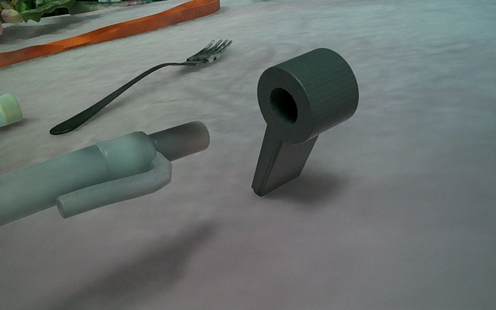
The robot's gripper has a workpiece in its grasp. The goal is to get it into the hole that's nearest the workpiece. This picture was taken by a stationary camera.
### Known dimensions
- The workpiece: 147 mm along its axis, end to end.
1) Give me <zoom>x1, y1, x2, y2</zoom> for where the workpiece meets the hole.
<zoom>60, 0, 330, 270</zoom>
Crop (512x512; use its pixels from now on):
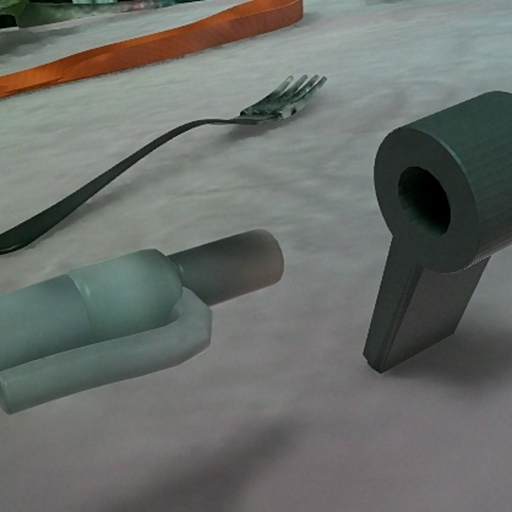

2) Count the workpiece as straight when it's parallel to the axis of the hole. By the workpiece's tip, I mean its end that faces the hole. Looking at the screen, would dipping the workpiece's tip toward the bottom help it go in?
No

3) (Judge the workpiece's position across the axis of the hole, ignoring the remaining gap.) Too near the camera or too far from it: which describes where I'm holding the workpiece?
Too far from it.

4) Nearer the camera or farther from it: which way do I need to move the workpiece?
Nearer the camera.

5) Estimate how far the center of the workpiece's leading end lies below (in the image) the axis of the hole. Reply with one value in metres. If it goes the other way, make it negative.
-0.0028

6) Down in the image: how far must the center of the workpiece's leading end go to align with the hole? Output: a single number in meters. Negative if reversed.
0.0028

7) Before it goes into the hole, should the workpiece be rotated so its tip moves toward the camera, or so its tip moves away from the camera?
It should be rotated so its tip moves toward the camera.

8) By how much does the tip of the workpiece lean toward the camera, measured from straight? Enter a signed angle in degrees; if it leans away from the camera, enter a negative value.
-2.3°

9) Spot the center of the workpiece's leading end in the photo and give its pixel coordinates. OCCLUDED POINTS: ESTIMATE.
(271, 254)

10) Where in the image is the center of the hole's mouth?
(423, 202)

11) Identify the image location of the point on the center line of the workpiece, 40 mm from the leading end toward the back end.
(66, 326)

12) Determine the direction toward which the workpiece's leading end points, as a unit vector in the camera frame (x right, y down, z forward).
[0.77, -0.31, 0.56]

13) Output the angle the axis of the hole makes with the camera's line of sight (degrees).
53.3°

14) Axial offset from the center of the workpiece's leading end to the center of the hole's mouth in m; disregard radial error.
0.0326 m
